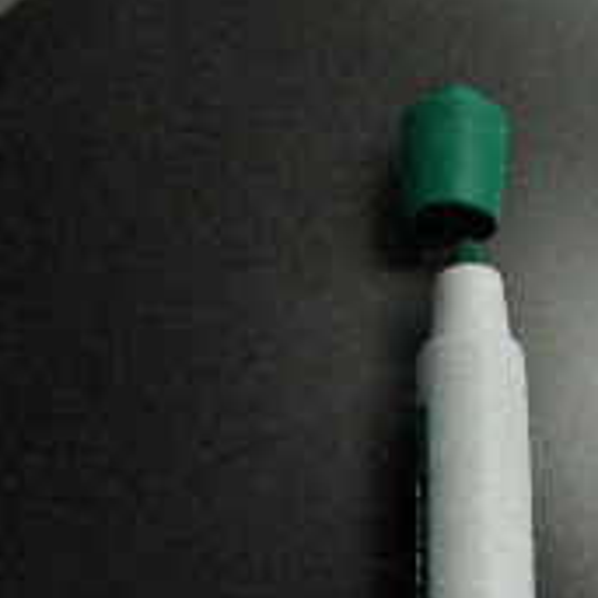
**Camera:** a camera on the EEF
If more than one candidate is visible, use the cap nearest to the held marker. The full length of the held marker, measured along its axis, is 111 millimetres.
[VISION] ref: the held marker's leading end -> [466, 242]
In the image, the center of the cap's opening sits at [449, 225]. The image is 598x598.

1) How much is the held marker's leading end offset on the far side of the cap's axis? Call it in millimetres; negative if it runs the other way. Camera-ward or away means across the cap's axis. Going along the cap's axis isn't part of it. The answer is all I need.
-0.2

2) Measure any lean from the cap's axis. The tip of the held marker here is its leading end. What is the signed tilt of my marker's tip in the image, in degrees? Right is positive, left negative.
-5°

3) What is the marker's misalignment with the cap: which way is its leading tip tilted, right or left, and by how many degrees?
Left, 5 degrees
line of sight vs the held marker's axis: 60°
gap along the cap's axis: 3.3 mm
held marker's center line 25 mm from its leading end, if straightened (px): [456, 375]
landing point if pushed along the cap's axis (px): [468, 226]
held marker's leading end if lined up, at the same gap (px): [448, 241]
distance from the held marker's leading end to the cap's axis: 3.2 mm
